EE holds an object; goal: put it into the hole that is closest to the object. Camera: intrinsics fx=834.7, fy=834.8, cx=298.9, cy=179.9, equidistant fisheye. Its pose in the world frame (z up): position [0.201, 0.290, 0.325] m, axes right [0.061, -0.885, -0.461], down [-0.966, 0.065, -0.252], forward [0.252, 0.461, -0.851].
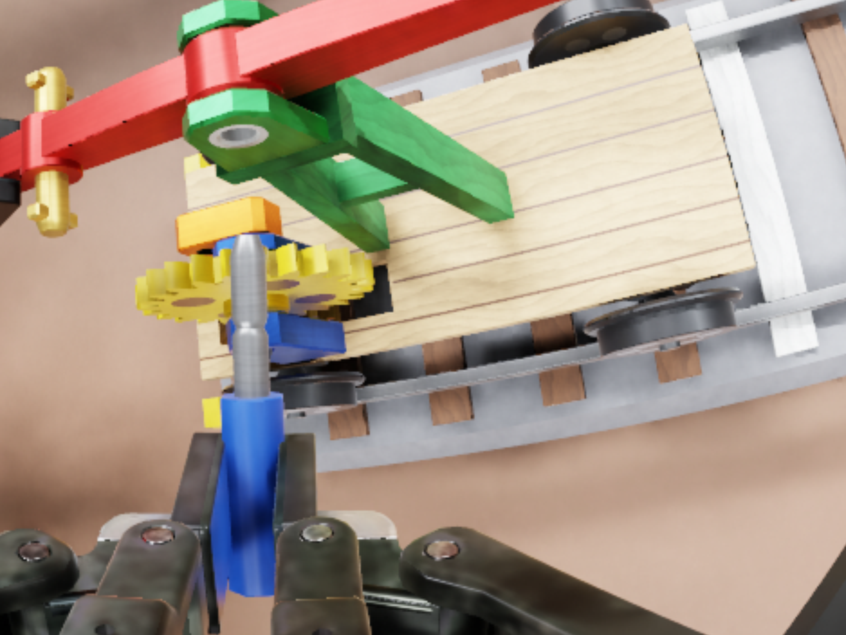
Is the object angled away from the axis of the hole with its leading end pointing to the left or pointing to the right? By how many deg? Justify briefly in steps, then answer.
Leading end at (247, 235)
50 mm back along its center line: (255, 487)
If it were straight, that would be at (275, 494)
The difference has a component of 19.8 px to the left
At about 5.26 px/mm, that's 19.8 / 5.26 = 3.8 mm
Its tail end leans asin(3.8 / 50) = 4° that way, so its leading end points to the right
So: 4° right
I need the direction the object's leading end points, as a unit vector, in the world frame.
[0.99, 0.01, 0.17]
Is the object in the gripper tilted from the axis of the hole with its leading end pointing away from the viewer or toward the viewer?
toward
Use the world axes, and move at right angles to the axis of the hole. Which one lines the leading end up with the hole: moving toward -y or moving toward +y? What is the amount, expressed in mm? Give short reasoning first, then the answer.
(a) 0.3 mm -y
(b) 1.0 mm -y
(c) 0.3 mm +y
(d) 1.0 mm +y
Move to the right ≈ 0.1 mm, along [0.17, -0.85, -0.49]
Move away from the viewer ≈ -1.9 mm, along [-0.09, 0.48, -0.87]
y: 0.1 × -0.85 + -1.9 × 0.48 = -1.0 mm
So: b
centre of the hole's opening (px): (238, 136)
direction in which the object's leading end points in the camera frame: [-0.03, -0.99, 0.11]
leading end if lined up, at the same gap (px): (247, 232)
